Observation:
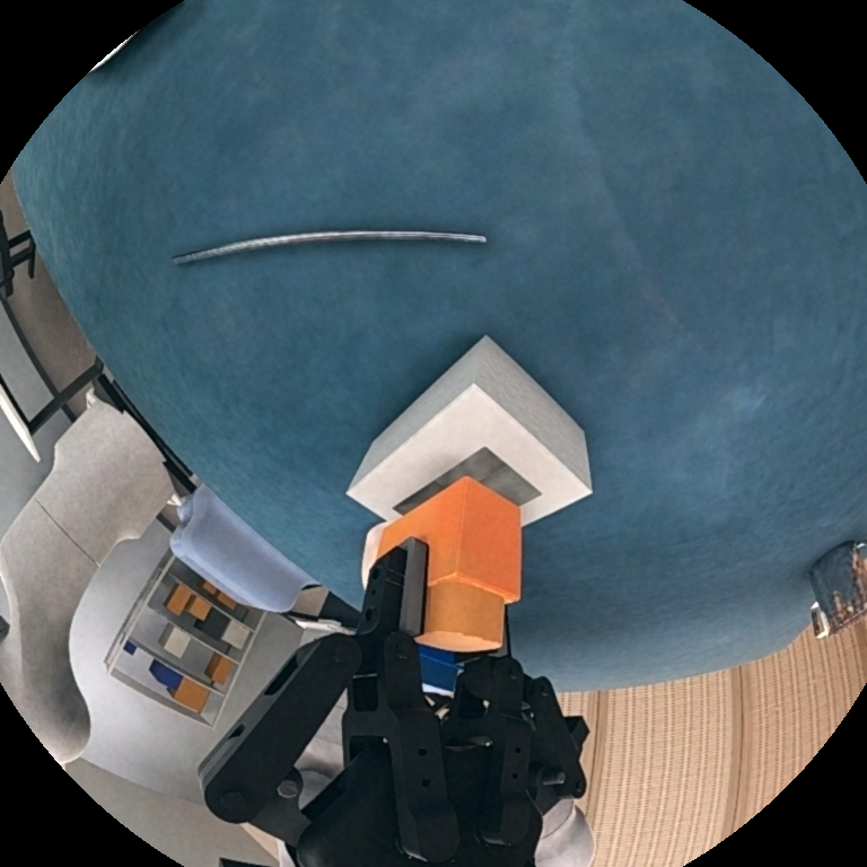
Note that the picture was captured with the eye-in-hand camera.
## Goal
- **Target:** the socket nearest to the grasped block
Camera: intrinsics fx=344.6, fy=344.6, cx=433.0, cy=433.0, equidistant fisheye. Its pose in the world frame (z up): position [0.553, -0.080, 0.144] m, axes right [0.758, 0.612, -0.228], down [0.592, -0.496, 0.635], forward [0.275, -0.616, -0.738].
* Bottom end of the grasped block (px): (446, 520)
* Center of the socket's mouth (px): (460, 502)
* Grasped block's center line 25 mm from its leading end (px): (438, 571)
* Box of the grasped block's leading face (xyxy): [382, 475, 521, 552]
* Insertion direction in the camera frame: [0.23, -0.64, 0.74]
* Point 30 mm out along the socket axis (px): (447, 559)
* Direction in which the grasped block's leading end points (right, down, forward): [0.14, -0.69, 0.71]
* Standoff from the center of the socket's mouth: 9.7 mm
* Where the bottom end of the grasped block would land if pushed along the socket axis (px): (450, 504)
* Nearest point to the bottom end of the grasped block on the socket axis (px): (456, 519)
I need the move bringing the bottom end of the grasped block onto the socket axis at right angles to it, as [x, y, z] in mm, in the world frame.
[2.3, 4.8, 0.0]
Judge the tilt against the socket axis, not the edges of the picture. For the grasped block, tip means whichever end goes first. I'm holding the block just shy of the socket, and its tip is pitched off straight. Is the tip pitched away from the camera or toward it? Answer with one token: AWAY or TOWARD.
TOWARD
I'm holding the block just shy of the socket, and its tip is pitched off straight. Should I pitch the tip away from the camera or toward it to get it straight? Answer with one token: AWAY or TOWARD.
AWAY
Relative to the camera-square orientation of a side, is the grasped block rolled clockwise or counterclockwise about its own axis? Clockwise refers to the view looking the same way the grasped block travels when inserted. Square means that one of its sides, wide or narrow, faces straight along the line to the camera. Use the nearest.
Clockwise
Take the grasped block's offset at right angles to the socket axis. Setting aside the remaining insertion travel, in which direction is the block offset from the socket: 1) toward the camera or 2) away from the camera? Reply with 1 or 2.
2
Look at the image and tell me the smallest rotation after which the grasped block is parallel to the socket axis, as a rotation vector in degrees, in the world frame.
[0, -6, 0]
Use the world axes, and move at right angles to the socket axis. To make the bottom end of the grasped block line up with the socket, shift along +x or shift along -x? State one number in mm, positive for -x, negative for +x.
-2.3
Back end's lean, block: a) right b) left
a
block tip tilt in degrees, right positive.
-5
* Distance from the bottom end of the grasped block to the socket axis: 5.3 mm
